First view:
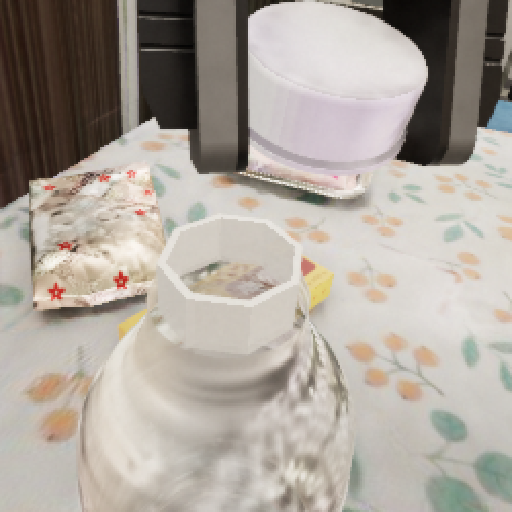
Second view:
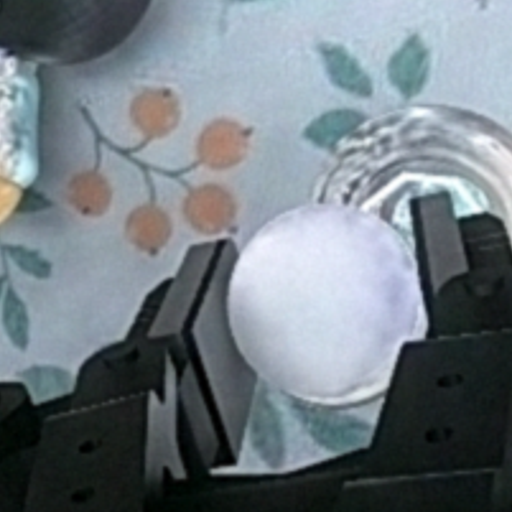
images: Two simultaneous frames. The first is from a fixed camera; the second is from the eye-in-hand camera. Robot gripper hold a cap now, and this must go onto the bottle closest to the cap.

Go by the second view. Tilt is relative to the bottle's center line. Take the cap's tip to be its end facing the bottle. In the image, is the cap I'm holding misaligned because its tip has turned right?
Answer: Yes
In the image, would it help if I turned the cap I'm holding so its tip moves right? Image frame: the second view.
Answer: No
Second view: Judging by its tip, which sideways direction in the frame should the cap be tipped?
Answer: Left
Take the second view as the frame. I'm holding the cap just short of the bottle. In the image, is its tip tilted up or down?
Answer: Down
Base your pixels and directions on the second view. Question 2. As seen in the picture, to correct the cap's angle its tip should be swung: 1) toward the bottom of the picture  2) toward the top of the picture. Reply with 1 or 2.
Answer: 2
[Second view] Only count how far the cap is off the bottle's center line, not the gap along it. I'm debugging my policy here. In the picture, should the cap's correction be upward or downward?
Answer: Upward
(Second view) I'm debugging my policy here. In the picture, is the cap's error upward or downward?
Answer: Downward
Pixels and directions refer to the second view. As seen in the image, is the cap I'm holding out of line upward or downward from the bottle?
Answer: downward
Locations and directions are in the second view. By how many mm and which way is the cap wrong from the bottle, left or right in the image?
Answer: 12.7 mm left
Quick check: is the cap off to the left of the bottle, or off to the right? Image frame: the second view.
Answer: It's off to the left.
